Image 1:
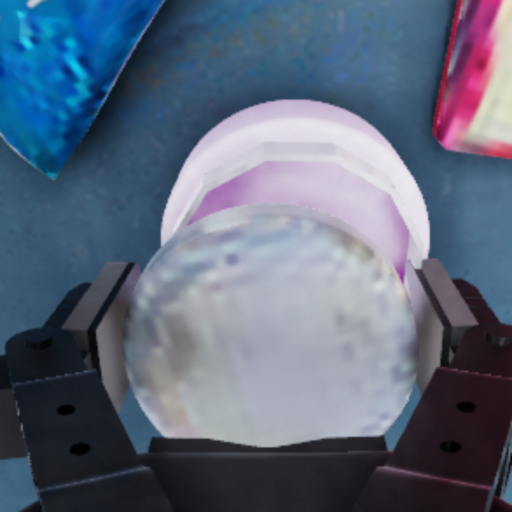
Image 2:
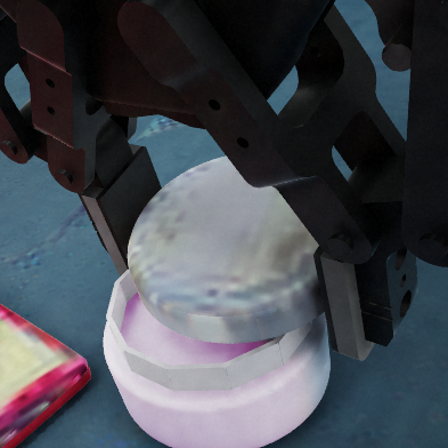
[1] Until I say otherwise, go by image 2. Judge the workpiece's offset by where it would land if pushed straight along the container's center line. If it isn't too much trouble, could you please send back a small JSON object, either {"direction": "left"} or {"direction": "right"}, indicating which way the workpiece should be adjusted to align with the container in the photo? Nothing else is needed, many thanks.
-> {"direction": "left"}
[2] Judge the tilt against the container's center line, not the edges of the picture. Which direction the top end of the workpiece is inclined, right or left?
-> It is inclined to the left.
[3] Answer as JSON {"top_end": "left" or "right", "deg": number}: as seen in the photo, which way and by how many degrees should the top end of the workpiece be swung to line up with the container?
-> {"top_end": "right", "deg": 4}
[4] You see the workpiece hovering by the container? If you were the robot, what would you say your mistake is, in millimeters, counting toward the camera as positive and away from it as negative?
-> -6 mm
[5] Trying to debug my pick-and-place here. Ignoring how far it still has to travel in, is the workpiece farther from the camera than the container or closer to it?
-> Farther
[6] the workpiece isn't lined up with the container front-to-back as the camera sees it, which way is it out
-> back, away from the camera
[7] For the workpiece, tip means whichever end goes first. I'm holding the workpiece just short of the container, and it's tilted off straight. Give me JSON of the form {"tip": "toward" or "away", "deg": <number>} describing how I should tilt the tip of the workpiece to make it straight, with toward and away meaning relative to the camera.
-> {"tip": "toward", "deg": 5}
